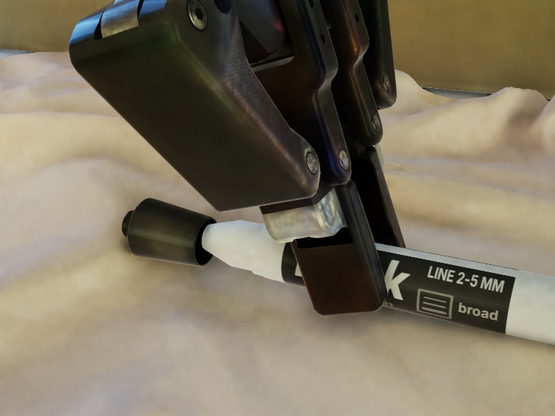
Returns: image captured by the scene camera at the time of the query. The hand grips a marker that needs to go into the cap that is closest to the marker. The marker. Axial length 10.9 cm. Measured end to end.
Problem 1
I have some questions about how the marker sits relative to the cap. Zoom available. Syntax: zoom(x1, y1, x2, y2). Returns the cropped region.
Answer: zoom(170, 160, 310, 300)
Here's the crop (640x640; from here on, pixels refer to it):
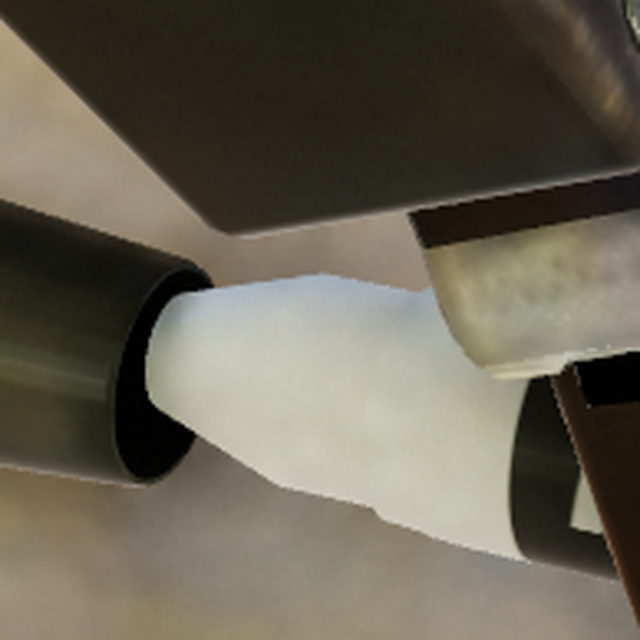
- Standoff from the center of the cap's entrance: 1 mm
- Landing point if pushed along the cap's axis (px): (167, 350)
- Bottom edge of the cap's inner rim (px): (142, 480)
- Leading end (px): (174, 351)
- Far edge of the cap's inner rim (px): (213, 385)
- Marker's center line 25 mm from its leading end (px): (510, 424)
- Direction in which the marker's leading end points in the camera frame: [-0.91, -0.18, 0.37]
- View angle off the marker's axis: 64 deg
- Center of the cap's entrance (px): (167, 374)

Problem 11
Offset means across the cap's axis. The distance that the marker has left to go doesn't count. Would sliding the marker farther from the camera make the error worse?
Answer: No
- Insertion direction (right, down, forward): [-0.91, -0.19, 0.37]

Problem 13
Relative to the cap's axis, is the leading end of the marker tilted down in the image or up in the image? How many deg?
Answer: Down, 1 deg
